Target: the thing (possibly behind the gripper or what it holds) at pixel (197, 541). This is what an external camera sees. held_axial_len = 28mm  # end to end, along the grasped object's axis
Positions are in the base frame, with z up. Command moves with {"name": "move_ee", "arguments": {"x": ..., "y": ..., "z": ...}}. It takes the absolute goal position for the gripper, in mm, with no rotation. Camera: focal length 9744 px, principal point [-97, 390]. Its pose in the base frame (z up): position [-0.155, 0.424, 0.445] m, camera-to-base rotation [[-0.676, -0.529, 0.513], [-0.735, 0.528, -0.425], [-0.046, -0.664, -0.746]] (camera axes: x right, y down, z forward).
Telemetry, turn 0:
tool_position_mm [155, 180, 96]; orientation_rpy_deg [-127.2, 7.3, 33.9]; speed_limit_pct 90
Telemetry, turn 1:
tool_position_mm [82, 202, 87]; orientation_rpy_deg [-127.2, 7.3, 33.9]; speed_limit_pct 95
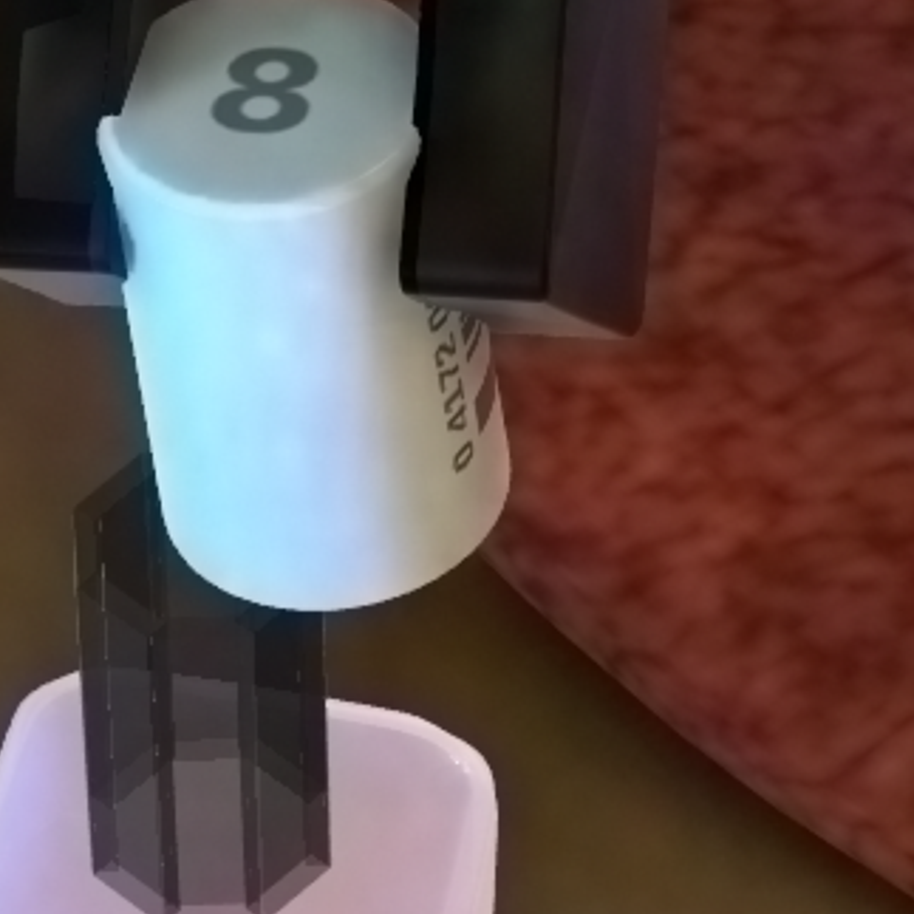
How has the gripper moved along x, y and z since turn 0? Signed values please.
[-73, 22, -9]
